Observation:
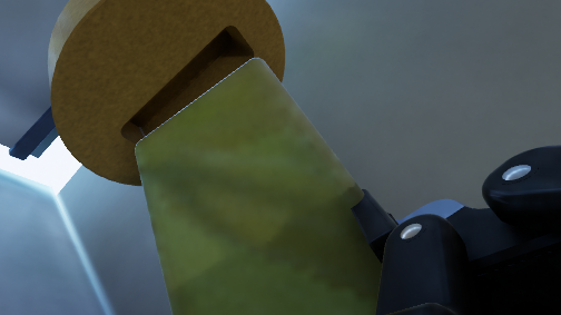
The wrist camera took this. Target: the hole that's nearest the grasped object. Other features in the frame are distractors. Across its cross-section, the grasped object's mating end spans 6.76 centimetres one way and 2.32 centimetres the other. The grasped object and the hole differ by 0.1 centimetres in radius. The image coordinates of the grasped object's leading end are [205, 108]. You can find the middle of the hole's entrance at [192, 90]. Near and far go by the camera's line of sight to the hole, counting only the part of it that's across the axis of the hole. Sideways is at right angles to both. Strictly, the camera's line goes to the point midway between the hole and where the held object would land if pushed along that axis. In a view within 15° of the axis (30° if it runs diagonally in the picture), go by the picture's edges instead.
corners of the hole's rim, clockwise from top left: [115, 132], [231, 21], [257, 55], [156, 156]
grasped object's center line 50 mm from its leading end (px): [254, 210]
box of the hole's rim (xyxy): [115, 21, 257, 156]
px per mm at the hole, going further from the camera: 1.7
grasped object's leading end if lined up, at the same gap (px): [201, 101]
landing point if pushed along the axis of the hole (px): [196, 97]
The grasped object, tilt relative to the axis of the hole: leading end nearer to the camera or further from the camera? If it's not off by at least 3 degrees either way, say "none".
nearer
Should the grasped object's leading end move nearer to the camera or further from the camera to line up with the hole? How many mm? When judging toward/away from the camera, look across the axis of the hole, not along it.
nearer, 4.7 mm
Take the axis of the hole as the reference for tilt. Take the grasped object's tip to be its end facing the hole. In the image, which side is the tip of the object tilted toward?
Right
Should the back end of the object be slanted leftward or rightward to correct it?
It should be slanted rightward.
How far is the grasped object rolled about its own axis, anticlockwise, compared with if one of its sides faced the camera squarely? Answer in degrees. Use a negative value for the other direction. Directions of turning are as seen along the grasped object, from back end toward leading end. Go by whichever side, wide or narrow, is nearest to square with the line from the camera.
17
